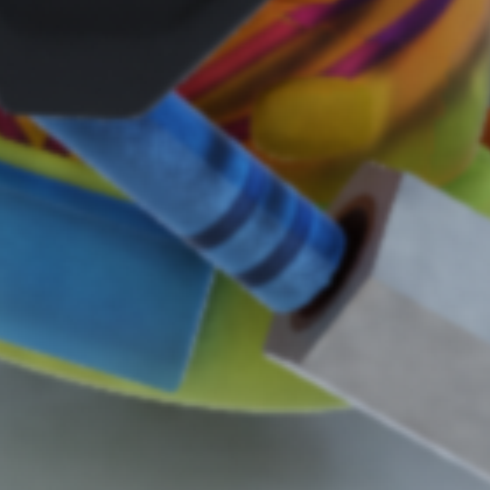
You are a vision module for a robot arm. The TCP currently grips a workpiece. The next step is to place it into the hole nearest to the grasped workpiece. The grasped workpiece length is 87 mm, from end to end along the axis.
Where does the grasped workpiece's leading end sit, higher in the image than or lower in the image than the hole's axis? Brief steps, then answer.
Leading end at (308, 270), hole at (331, 262)
Gap along the axis ≈ 1.6 mm
Pushed straight in, it lands at (324, 279)
Its miss has a component of 18.2 px down in the image
Scale that way ≈ 12.42 px/mm
Offset = 18.2 / 12.42 = 1.5 mm
=> lower
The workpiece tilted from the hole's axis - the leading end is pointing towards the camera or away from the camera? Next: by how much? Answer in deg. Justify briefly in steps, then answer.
If it were straight, the workpiece would be seen about 72° from end-on
It's seen about 61° from end-on
Its back end leans 72 - 61 = 11° towards the camera, so its leading end points away from the camera
=> away, 11 degrees
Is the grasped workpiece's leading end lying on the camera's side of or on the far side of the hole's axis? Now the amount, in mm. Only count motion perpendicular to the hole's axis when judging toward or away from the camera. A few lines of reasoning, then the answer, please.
Leading end at (308, 270), hole at (331, 262)
Gap along the axis ≈ 1.6 mm
Pushed straight in, it lands at (324, 279)
Its miss has a component of 1.9 px towards the camera
Scale that way ≈ 3.9 px/mm
Offset = 1.9 / 3.9 = 0.5 mm
=> camera's side, 0.5 mm
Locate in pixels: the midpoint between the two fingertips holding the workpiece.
(98, 60)
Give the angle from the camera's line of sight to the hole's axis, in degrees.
72 degrees
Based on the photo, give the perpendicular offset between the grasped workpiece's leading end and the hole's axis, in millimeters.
1.5 mm
